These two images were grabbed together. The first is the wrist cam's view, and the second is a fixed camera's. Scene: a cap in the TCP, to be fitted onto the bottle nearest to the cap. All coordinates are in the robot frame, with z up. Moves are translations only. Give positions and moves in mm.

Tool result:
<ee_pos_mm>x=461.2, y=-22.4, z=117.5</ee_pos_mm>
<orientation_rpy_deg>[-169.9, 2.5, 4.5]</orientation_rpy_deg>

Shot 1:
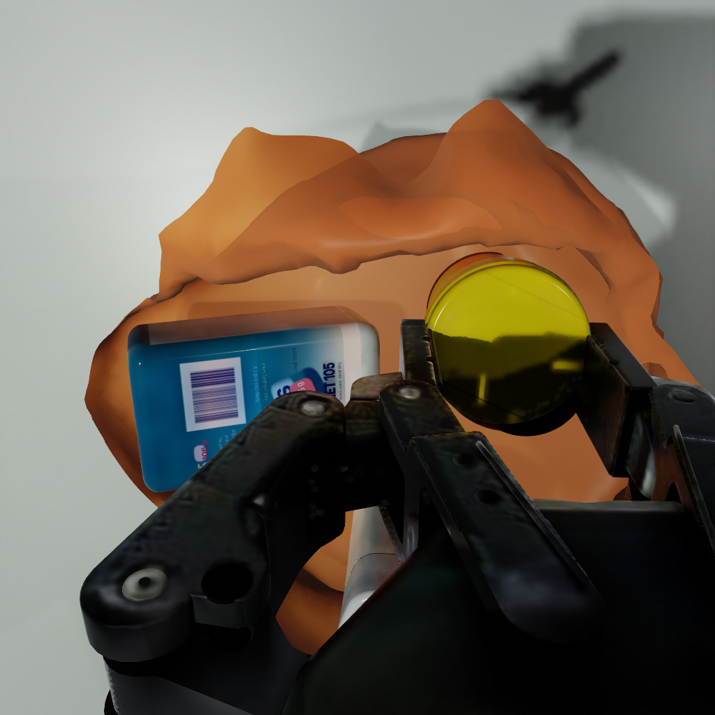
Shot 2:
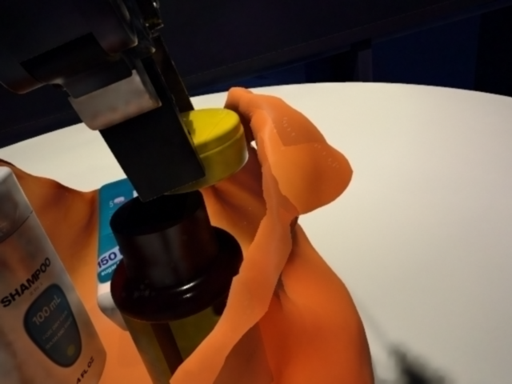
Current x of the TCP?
461.2 mm
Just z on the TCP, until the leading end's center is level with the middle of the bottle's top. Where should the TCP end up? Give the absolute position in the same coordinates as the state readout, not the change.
x=461.2, y=-22.4, z=109.4
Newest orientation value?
[-169.9, 2.5, 4.5]
